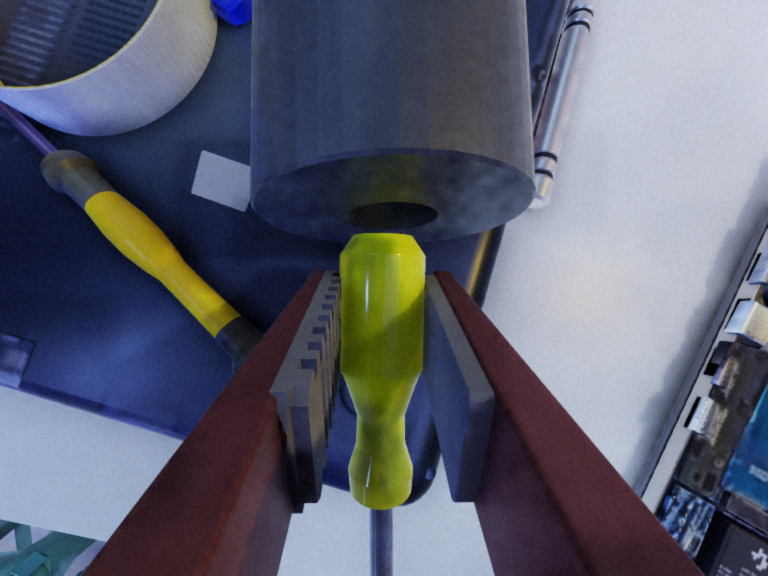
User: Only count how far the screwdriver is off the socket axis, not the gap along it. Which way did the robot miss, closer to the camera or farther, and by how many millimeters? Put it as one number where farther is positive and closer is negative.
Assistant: -1.8 mm
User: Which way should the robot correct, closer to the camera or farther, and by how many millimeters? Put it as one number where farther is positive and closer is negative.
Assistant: +1.8 mm
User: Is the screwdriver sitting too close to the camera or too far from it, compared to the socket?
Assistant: Too close
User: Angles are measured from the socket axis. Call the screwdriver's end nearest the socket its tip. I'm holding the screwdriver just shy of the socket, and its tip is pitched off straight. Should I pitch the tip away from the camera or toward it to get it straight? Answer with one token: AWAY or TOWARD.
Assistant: AWAY
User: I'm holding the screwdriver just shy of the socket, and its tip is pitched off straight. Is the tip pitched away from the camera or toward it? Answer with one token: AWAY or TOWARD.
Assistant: TOWARD
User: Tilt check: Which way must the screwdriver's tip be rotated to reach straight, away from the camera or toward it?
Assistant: The tip must be rotated 7° away from the camera.
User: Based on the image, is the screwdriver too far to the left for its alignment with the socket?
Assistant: Yes
